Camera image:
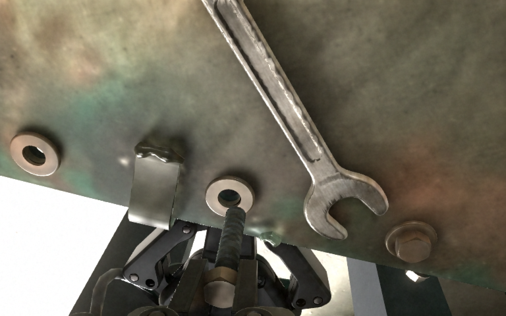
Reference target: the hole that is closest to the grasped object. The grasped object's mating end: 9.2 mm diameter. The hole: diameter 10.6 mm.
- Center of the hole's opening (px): (229, 198)
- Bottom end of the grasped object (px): (236, 213)
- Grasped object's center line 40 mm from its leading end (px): (223, 280)
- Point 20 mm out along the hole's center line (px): (223, 226)
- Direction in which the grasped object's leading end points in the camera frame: [0.08, -0.52, 0.85]

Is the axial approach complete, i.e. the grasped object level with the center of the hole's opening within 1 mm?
No
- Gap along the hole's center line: 9.0 mm
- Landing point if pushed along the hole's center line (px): (238, 201)
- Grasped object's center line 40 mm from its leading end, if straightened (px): (222, 280)
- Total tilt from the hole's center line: 1°
